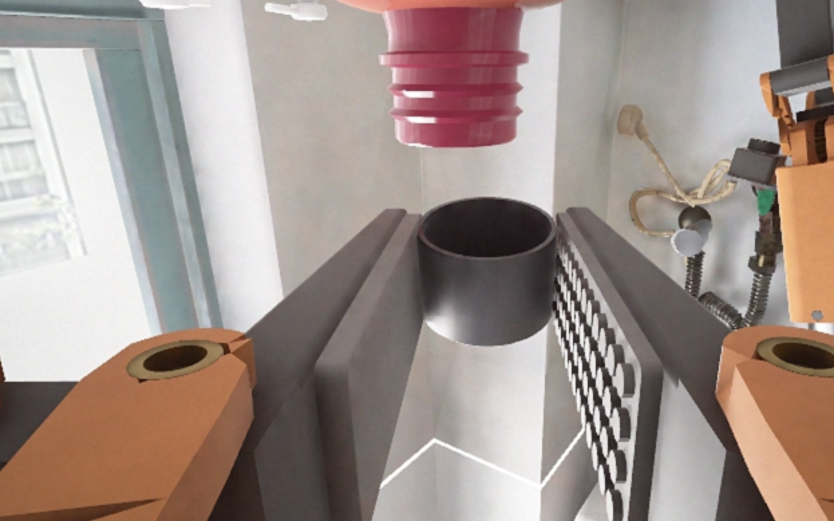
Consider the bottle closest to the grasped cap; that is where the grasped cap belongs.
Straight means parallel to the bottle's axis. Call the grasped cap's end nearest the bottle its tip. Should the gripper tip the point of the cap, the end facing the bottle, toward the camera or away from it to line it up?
Away from it
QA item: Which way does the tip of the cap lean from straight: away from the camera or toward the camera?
The tip leans 11° toward the camera.
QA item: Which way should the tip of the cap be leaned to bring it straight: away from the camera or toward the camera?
The tip should be leaned 11° away from the camera.
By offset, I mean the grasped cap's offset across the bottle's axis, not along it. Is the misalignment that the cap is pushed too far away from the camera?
No
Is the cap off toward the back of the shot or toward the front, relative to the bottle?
Toward the front
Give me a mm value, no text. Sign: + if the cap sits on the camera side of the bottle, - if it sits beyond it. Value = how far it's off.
6.9
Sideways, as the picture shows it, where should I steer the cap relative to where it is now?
Further left
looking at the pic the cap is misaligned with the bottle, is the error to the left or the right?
to the right
